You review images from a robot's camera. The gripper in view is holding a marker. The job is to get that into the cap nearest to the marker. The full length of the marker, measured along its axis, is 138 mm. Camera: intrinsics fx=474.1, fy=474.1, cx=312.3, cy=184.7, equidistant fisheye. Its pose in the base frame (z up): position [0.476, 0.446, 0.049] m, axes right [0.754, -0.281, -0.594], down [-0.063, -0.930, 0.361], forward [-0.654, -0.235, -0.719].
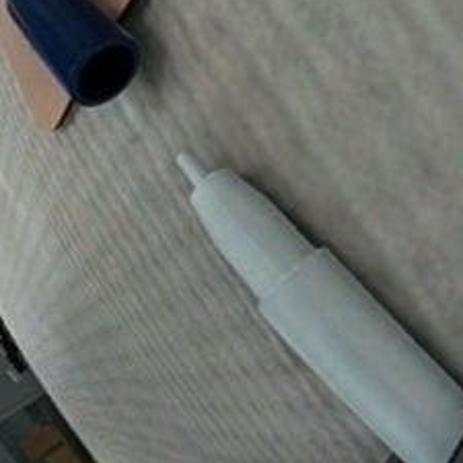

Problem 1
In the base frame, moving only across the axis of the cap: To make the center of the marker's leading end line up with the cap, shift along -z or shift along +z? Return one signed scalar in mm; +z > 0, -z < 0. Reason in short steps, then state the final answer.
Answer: Move right ≈ -0.1 mm, along [0.47, 0.42, -0.78]
Move to the far side ≈ -5.5 mm, along [-0.61, -0.48, -0.63]
z: -0.1 × -0.78 + -5.5 × -0.63 = 3.5 mm
Answer: 3.5

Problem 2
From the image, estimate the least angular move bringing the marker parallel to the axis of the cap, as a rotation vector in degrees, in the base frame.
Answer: [1, 1, 3]

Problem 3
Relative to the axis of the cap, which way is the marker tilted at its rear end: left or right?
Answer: Left

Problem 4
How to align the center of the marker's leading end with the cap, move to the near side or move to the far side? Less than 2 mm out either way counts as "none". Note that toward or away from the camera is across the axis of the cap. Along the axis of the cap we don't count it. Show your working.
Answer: Leading end at (183, 155), cap at (106, 73)
Gap along the axis ≈ 19.4 mm
Pushed straight in, it lands at (119, 87)
Its miss has a component of 19.1 px to the far side
Scale that way ≈ 3.44 px/mm
Offset = 19.1 / 3.44 = 5.6 mm
Answer: Near side

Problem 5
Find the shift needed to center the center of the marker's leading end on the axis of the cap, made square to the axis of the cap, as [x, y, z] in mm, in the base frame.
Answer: [3.3, 2.6, 3.6]

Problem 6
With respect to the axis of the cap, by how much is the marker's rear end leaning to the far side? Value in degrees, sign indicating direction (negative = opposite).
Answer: 1

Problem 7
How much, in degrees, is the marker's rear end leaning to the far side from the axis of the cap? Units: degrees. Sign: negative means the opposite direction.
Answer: 1

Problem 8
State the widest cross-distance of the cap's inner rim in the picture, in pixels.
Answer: 67

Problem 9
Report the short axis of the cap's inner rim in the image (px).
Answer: 42

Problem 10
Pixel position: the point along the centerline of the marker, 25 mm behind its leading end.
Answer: (284, 271)

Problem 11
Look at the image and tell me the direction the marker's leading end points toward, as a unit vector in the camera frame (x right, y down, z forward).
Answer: [-0.67, -0.71, 0.21]

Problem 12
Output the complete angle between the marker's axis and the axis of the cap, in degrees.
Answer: 3
